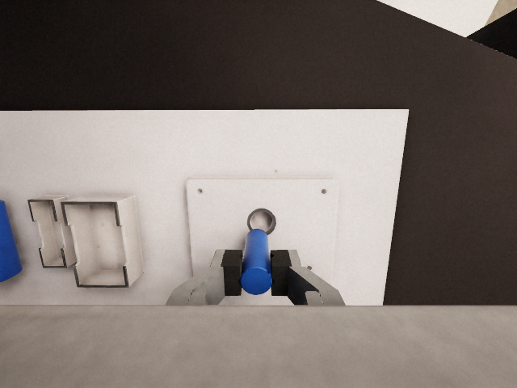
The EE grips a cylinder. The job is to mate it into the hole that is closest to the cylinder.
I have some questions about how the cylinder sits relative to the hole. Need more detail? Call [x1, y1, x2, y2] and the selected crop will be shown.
[200, 190, 310, 300]
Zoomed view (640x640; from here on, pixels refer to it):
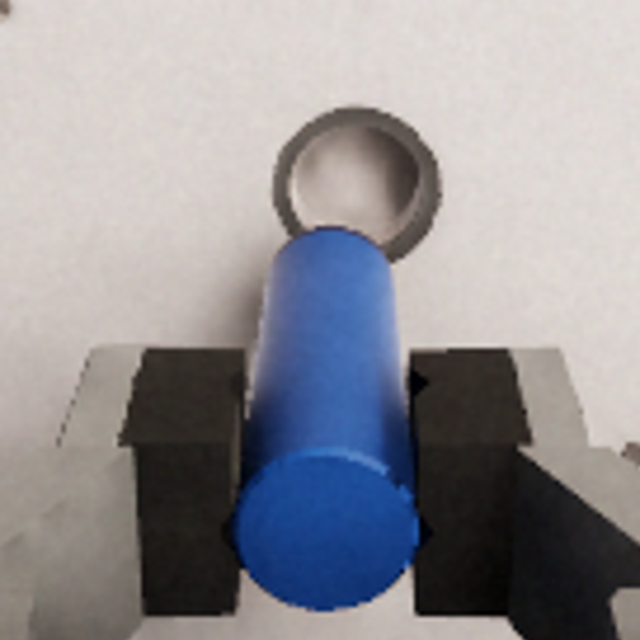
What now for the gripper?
Move the cylinder 0.3 cm right and 1.0 cm towards the camera. Then slide it straight in.
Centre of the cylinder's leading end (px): (330, 283)
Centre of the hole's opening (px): (356, 188)
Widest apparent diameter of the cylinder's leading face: 127 px
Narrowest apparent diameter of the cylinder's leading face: 117 px
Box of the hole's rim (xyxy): [289, 124, 422, 251]
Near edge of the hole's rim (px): (358, 124)
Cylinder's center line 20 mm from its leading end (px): (328, 362)
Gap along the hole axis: 0.8 cm
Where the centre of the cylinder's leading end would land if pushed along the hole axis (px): (331, 259)
